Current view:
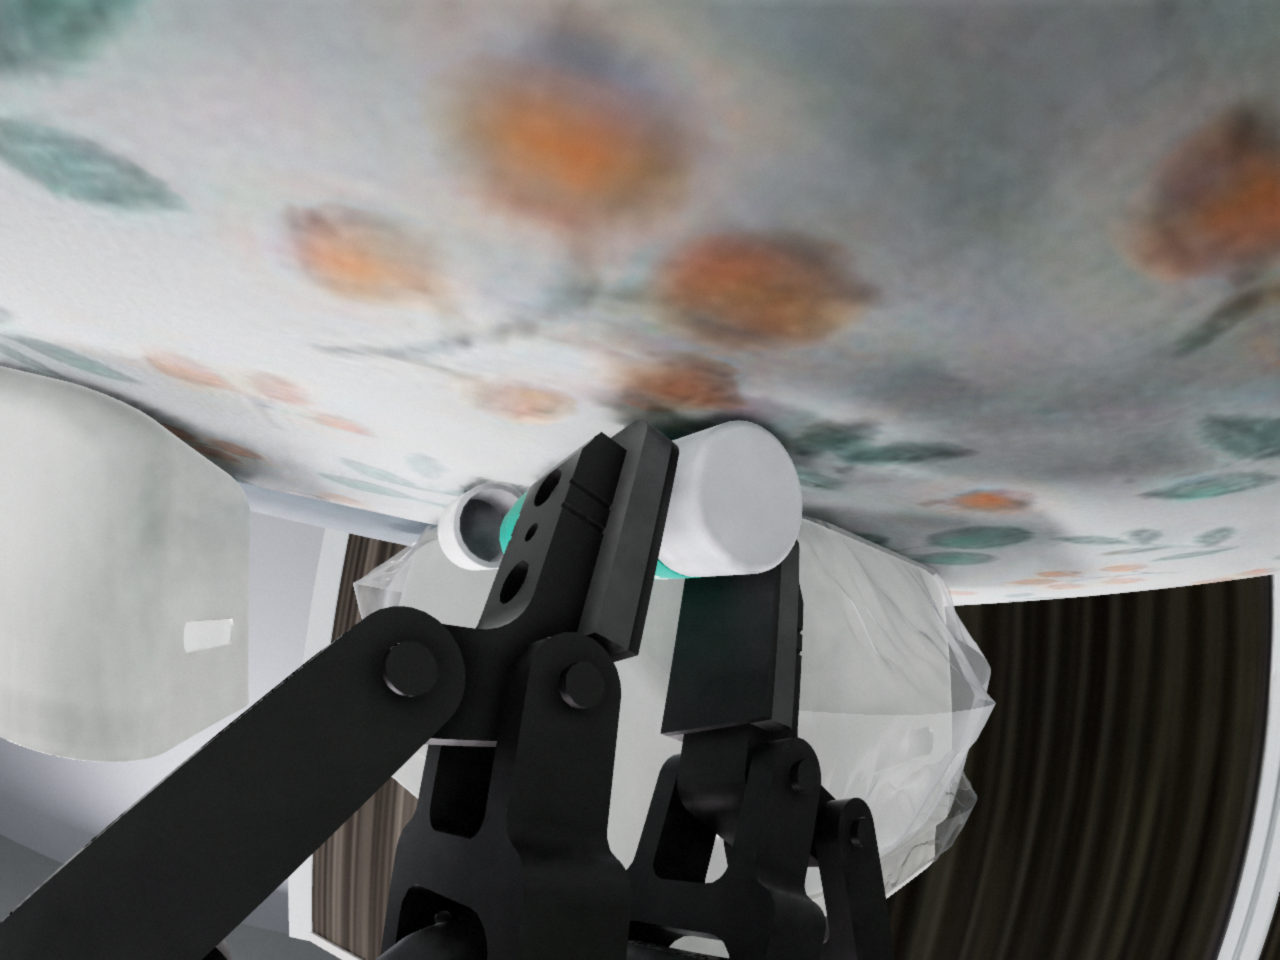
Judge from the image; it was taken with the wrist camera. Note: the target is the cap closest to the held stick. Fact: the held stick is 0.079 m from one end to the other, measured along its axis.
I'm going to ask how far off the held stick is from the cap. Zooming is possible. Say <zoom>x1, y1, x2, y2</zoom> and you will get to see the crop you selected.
<zoom>430, 470, 650, 690</zoom>
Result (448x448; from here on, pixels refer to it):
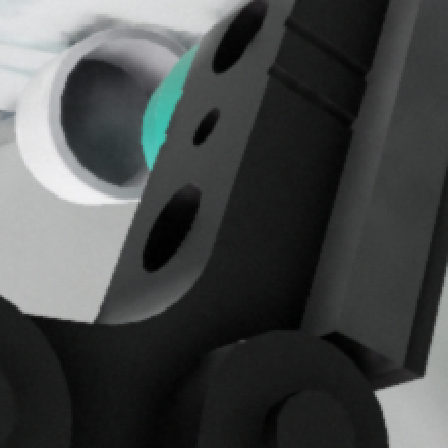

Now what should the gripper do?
Tilt the held stick's back end 5° nearer to the camera, pivoting on its leading end. Shift the held stick 6 mm toward the top of the picture and 5 mm nearer to the camera. Then push it straight in.
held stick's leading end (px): x=211, y=137
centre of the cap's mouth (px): x=133, y=112
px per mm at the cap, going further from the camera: 6.9
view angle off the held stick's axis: 25°

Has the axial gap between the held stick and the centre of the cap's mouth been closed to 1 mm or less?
no
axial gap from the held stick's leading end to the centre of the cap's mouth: 14 mm
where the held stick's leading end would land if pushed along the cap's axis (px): x=176, y=144
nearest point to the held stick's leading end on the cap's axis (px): x=164, y=102
